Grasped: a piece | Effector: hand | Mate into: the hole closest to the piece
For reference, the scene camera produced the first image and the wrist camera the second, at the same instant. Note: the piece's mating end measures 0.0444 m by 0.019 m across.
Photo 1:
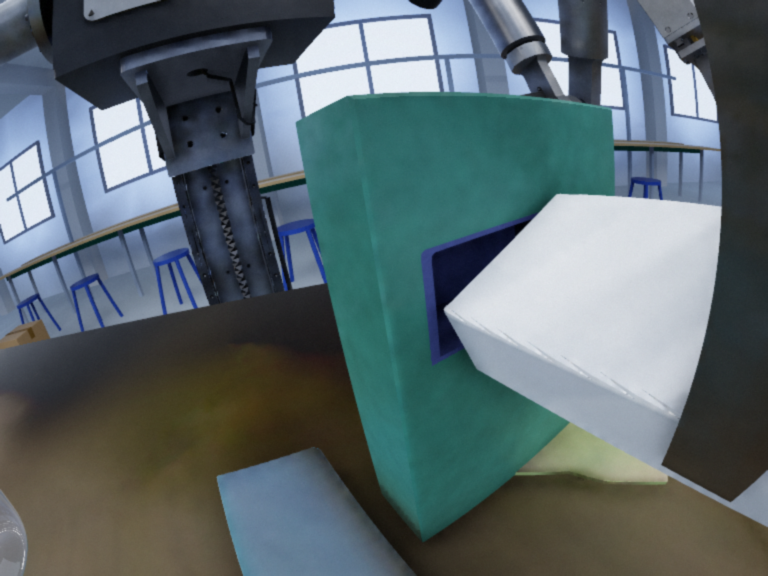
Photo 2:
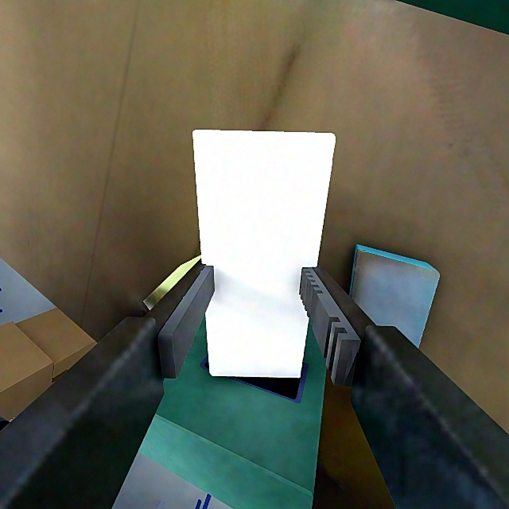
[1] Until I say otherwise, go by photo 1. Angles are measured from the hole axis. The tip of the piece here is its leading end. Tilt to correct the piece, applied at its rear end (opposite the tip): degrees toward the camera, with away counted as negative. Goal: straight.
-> -3.8°

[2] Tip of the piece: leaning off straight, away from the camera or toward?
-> Away

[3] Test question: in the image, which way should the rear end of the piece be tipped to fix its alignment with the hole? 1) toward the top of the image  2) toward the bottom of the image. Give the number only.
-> 2

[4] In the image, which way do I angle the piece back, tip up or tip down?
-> Tip up

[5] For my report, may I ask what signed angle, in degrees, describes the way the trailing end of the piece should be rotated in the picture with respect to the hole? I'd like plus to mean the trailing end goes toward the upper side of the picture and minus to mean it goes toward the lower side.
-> -3.5°

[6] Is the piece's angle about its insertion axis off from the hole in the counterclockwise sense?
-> Yes.

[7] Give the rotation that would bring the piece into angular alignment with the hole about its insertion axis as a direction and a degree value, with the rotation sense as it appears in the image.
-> clockwise 22.3 deg
